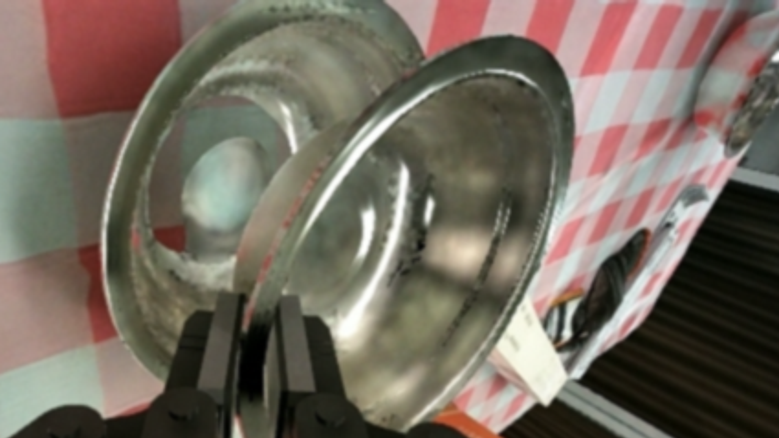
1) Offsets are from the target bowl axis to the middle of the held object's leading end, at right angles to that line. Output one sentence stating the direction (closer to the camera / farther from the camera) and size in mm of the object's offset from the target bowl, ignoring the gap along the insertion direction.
The object is 13.8 mm farther from the camera.

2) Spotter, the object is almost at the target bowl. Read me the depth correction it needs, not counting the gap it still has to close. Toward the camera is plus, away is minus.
+13.8 mm
